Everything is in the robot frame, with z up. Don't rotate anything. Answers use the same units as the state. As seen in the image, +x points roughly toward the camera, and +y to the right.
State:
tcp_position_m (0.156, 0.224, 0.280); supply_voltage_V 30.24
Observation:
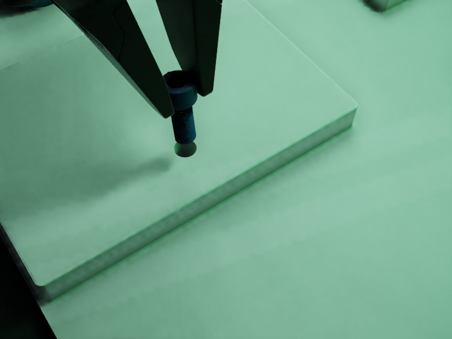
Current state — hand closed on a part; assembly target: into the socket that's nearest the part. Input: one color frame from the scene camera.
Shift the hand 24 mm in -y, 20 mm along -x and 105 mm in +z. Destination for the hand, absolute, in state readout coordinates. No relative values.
(0.136, 0.200, 0.385)
